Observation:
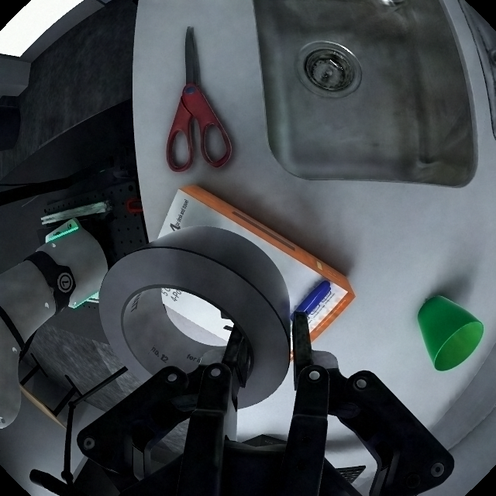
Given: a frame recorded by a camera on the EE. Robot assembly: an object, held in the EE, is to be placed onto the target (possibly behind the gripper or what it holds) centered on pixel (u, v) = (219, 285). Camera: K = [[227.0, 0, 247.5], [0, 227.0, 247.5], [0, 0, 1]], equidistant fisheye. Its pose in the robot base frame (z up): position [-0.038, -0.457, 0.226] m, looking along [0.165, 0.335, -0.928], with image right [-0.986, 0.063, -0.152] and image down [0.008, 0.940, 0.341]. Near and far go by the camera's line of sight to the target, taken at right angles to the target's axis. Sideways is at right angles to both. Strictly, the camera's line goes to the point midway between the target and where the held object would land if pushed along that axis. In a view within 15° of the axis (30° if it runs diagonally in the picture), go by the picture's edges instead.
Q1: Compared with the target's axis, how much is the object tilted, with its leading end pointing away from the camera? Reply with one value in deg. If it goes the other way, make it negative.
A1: +3
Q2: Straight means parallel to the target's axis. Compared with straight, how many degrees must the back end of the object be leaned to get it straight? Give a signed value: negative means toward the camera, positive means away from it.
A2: +3°
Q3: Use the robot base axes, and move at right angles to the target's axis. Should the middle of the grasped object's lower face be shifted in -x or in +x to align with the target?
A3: +x
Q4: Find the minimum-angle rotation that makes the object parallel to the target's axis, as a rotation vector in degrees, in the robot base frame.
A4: [-4, 0, 0]
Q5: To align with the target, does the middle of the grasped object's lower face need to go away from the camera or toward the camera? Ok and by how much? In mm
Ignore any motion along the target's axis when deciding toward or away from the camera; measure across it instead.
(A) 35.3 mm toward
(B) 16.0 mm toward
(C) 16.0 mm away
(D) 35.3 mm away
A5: C
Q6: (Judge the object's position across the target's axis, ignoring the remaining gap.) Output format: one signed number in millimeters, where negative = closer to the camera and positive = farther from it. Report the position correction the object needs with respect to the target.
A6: 16.0
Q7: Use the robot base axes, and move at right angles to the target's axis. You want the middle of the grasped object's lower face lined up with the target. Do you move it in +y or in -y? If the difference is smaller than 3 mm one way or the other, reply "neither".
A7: +y
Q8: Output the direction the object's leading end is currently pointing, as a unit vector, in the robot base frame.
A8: [0.00, 0.07, -1.00]
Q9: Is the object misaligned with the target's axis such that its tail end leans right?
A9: no
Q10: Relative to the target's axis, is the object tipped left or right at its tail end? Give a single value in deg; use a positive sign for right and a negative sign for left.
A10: -2
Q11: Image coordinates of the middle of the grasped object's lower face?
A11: [208, 305]
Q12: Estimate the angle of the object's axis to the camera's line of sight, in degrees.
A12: 36°
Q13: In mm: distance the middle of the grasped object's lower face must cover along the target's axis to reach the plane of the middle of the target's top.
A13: 55.7 mm
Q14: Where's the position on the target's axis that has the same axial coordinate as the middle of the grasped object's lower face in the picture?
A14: [201, 319]
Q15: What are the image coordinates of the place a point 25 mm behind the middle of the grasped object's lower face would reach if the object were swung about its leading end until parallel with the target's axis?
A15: [196, 327]
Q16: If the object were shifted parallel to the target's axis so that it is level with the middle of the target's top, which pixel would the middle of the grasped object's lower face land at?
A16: [226, 272]
